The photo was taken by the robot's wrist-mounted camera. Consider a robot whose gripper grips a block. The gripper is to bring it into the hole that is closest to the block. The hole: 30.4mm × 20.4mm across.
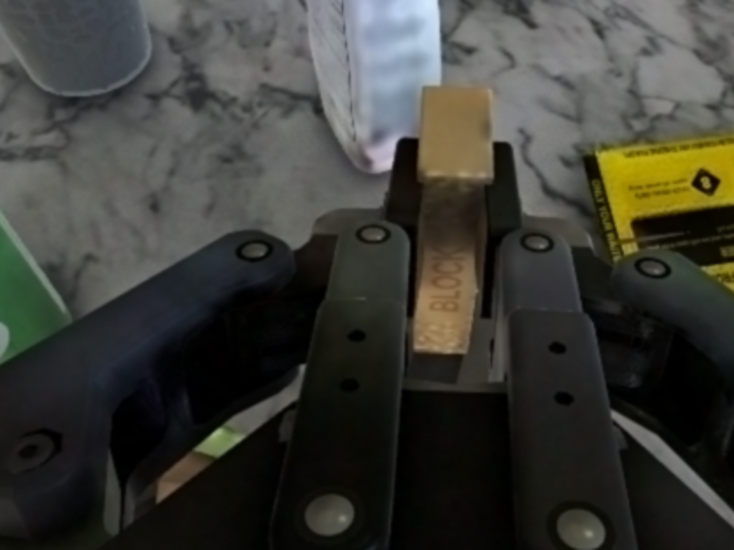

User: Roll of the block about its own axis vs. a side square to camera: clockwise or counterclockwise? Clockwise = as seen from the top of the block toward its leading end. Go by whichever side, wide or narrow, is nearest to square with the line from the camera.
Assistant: counterclockwise

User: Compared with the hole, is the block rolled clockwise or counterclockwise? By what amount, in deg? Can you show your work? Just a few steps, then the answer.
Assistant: Across its leading end, its midline runs from (414, 313) to (467, 315)
Matched to the hole, that would run from (415, 308) to (466, 320)
So it's rolled about 13° counterclockwise
=> counterclockwise, 13°

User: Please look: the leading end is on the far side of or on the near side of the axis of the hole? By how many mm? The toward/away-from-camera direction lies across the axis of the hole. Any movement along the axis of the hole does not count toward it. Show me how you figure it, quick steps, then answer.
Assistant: Leading end at (441, 314), hole at (435, 341)
Gap along the axis ≈ 43.9 mm
Pushed straight in, it lands at (435, 380)
Its miss has a component of 38.8 px to the near side
Scale that way ≈ 2.77 px/mm
Offset = 38.8 / 2.77 = 14.0 mm
=> near side, 14.0 mm
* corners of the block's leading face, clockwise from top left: (416, 275), (467, 277), (467, 355), (413, 353)
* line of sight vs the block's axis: 29°
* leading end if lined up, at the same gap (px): (441, 271)
